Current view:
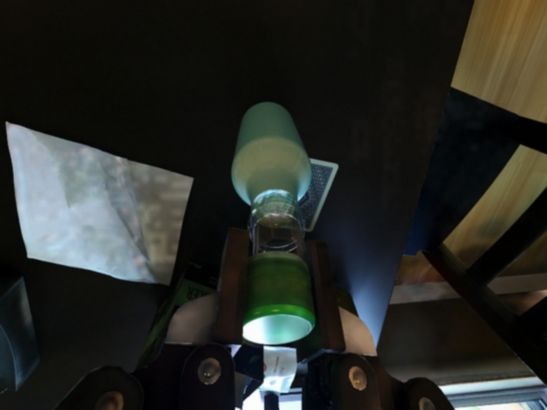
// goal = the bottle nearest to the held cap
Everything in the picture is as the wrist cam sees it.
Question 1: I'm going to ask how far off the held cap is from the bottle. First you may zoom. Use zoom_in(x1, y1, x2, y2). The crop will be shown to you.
zoom_in(200, 230, 340, 370)
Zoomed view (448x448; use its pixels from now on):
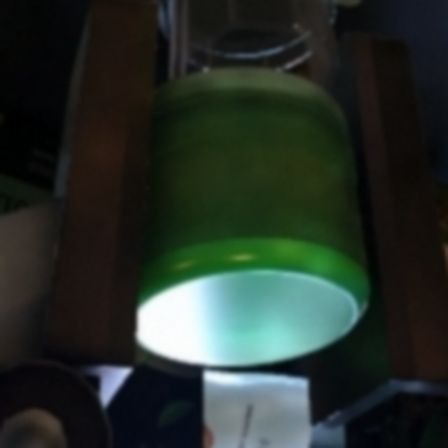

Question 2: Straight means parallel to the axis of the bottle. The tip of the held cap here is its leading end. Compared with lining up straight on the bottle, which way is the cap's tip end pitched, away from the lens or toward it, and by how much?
Toward the lens, 9°

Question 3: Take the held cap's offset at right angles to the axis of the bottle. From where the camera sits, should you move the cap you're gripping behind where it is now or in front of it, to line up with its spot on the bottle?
In front

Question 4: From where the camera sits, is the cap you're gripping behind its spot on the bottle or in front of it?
Behind

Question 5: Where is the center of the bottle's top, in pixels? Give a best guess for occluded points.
(254, 84)

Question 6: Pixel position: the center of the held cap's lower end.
(233, 135)

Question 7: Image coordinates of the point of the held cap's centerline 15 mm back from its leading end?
(241, 264)

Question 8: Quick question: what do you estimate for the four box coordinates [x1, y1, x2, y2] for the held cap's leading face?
[119, 64, 346, 194]

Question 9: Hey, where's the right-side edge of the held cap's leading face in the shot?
(346, 126)

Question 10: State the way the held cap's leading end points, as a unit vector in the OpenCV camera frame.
[-0.05, -0.66, 0.74]

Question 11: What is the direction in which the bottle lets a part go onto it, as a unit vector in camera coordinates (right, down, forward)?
[-0.05, -0.55, 0.84]

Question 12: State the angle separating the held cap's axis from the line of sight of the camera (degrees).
56

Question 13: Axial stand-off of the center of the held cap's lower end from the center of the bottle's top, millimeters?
6 mm

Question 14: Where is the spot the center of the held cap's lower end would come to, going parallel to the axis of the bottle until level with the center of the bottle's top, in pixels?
(230, 100)

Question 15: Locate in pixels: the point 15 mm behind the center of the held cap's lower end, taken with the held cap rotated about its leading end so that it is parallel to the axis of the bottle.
(240, 252)
